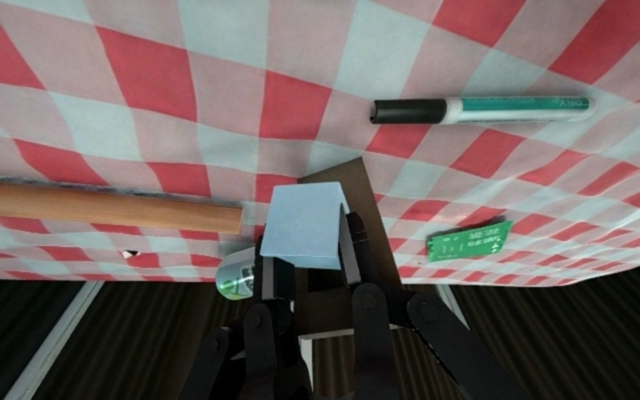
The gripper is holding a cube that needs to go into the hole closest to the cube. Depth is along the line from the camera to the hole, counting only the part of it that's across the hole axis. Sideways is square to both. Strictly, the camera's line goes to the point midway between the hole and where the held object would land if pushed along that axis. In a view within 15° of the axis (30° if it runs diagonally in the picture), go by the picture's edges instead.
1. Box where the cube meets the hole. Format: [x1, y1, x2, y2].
[260, 150, 440, 330]
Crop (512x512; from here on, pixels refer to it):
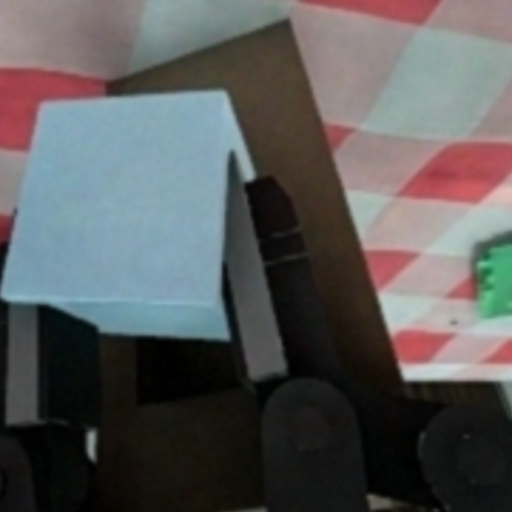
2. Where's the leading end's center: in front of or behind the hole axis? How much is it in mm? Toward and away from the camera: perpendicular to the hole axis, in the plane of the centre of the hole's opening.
10.2 mm behind
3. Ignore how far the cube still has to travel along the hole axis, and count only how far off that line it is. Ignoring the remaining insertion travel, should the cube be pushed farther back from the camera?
No.
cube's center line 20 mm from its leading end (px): (144, 219)
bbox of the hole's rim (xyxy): [134, 193, 331, 408]
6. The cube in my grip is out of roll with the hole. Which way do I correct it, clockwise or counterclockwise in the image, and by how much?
Counterclockwise, by 13°.
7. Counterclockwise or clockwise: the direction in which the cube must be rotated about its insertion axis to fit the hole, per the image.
counterclockwise
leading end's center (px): (172, 250)
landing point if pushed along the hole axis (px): (186, 267)
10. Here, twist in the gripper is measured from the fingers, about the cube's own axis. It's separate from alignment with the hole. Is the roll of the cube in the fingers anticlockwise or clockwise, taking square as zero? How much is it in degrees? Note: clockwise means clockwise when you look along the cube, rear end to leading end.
14 deg clockwise
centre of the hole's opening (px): (218, 293)
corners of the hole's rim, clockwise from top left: (134, 236), (289, 193), (331, 370), (137, 408)
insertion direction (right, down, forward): [0.38, 0.60, 0.71]
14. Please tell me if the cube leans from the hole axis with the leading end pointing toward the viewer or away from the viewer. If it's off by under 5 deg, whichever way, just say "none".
away
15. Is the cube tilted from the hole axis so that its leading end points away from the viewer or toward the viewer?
away
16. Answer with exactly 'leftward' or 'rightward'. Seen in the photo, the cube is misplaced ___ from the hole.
leftward
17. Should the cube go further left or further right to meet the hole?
right
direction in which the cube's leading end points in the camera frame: [0.26, 0.44, 0.86]
